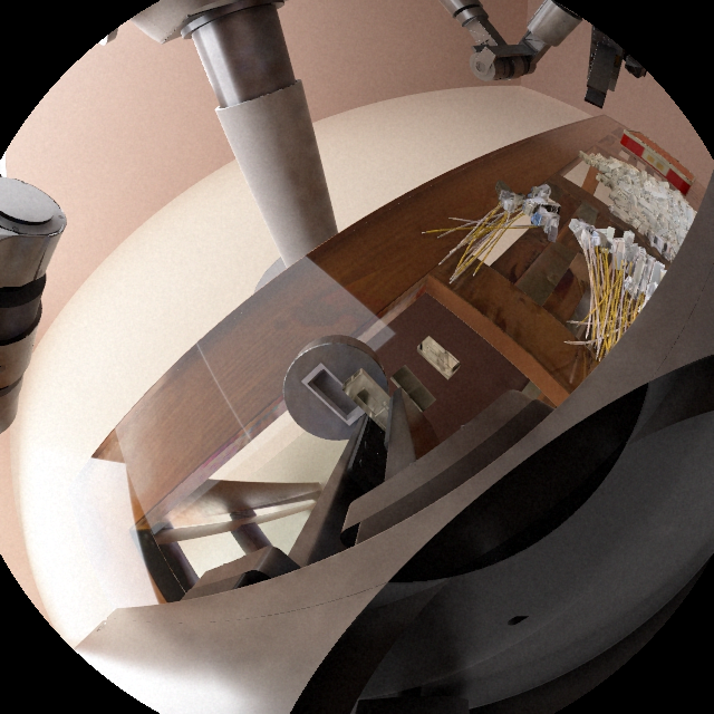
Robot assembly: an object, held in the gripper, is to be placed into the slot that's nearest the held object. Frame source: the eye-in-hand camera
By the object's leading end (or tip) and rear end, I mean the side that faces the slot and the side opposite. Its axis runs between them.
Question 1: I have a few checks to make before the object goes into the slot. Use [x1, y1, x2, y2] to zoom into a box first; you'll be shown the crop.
[260, 260, 500, 500]
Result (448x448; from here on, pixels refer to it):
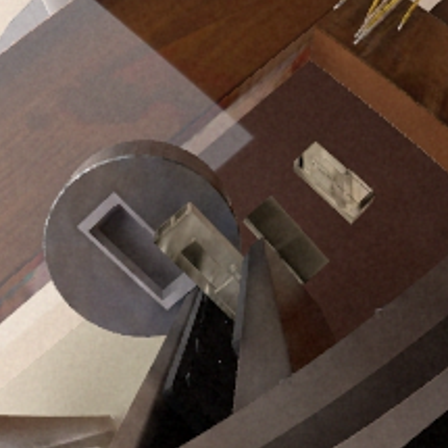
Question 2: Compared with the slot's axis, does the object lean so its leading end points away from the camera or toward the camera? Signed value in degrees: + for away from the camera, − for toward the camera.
-0.5
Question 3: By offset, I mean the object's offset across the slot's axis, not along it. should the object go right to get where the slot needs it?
no
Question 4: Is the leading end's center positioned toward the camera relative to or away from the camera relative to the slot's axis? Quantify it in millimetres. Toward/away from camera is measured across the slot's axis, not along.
7.4 mm toward
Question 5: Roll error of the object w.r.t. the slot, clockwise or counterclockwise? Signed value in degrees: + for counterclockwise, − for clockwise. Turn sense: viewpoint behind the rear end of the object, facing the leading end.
-1.2
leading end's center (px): (212, 256)
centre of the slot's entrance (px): (141, 253)
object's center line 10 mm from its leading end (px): (215, 275)
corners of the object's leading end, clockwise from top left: (155, 230), (190, 200), (267, 281), (233, 307)
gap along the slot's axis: 18.3 mm
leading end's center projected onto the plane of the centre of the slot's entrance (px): (208, 228)
